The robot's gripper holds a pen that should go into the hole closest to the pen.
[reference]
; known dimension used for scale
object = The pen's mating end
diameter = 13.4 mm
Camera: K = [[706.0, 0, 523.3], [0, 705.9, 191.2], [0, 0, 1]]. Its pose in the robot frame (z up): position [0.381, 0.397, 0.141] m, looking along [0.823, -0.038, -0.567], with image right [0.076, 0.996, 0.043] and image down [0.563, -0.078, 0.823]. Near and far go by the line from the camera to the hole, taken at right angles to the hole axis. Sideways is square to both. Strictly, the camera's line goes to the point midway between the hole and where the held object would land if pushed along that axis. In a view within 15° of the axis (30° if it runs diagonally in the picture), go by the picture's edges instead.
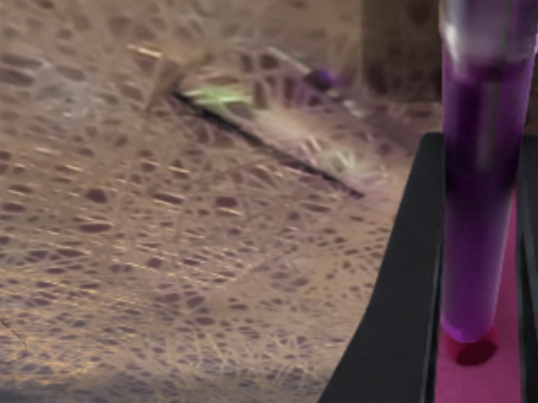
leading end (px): (466, 322)
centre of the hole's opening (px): (471, 339)
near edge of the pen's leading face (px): (473, 343)
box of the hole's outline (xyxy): [444, 313, 498, 366]
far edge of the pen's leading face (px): (459, 301)
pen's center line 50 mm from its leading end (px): (475, 217)
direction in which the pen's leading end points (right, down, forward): [-0.10, 0.56, 0.82]
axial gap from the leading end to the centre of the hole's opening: 11.4 mm
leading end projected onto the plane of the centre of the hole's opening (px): (472, 339)
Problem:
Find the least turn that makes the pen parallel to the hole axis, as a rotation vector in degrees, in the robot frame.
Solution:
[0, -1, 10]
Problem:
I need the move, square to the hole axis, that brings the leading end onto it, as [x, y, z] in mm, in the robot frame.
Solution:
[0.0, -0.4, -0.1]
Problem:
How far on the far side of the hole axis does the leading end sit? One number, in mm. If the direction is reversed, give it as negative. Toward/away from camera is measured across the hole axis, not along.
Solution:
-0.2
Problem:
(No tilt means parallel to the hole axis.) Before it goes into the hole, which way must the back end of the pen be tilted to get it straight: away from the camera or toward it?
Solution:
The back end must be tilted 3.8° away from the camera.
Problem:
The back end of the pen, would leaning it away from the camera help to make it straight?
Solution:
Yes
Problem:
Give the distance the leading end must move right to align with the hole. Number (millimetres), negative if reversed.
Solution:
-0.3
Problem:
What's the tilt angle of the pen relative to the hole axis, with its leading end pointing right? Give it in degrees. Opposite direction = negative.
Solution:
-9.4
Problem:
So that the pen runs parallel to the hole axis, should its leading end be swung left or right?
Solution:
right
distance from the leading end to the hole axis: 0.4 mm
